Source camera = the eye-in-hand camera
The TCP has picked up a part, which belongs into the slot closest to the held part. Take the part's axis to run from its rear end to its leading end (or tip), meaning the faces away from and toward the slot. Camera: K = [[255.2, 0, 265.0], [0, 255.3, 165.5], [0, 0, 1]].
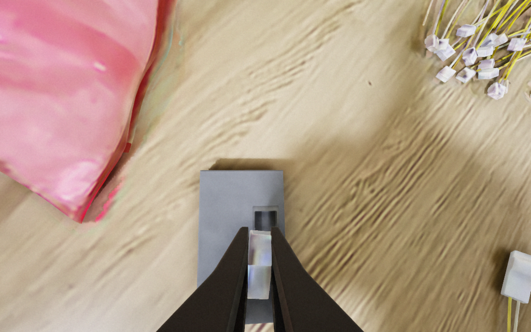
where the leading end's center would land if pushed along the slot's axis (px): (255, 254)

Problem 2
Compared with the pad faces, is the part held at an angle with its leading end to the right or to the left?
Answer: left

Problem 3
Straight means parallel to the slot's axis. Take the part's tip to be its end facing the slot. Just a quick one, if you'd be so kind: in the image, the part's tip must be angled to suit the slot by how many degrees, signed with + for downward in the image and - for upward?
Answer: +10°
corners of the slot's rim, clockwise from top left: (254, 211), (276, 210), (278, 266), (255, 267)

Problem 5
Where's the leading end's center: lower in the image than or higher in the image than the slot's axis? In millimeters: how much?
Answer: 7.7 mm lower

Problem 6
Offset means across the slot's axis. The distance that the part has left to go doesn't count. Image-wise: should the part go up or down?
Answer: Up
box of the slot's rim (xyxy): [254, 210, 278, 267]

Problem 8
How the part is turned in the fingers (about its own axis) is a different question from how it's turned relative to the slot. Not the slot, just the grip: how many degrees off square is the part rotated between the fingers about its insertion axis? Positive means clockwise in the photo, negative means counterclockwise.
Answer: 6°

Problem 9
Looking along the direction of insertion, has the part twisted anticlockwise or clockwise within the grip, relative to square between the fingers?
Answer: clockwise
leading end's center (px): (258, 260)
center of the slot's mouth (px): (266, 238)
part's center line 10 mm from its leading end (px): (260, 269)
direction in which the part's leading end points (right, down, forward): [-0.13, 0.01, 0.99]
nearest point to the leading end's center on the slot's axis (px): (270, 242)
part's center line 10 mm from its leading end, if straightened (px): (259, 265)

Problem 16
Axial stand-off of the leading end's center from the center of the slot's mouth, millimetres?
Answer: Hard to tell from nearly end-on: probably 13 to 27 mm. A look from the side would help.

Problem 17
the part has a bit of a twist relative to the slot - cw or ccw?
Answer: cw
